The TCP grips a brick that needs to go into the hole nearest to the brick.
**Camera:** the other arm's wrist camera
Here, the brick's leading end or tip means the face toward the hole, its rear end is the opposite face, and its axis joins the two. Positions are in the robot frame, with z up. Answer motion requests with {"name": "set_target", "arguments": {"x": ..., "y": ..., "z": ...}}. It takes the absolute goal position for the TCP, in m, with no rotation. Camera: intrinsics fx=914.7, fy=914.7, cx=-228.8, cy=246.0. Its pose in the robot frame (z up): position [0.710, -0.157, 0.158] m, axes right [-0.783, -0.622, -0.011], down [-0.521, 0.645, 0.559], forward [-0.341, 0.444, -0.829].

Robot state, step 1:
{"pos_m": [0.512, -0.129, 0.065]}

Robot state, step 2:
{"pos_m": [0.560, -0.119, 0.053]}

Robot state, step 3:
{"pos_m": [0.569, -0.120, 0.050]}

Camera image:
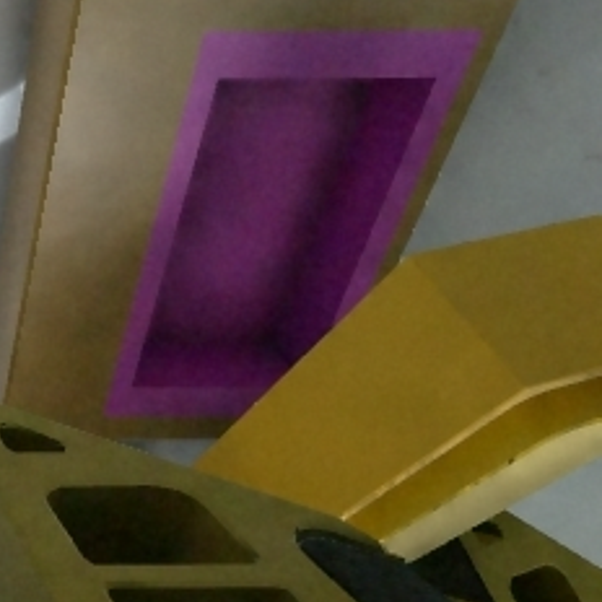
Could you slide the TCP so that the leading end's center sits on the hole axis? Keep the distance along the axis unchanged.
{"name": "set_target", "arguments": {"x": 0.569, "y": -0.120, "z": 0.050}}
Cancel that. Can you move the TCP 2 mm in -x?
{"name": "set_target", "arguments": {"x": 0.567, "y": -0.120, "z": 0.050}}
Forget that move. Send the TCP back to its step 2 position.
{"name": "set_target", "arguments": {"x": 0.560, "y": -0.119, "z": 0.053}}
